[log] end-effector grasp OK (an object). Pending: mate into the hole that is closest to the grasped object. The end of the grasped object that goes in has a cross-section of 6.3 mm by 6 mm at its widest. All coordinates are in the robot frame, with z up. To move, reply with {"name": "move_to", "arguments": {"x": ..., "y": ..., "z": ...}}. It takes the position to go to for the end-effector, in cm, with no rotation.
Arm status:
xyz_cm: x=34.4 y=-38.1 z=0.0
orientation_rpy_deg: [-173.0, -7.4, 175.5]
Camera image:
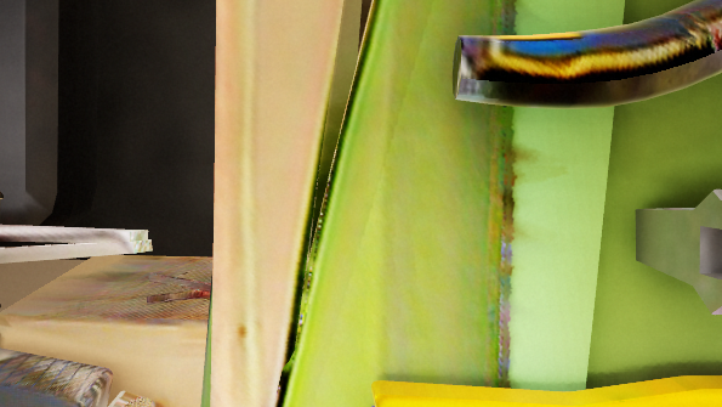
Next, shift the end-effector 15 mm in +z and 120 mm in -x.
{"name": "move_to", "arguments": {"x": 22.4, "y": -38.1, "z": 1.5}}
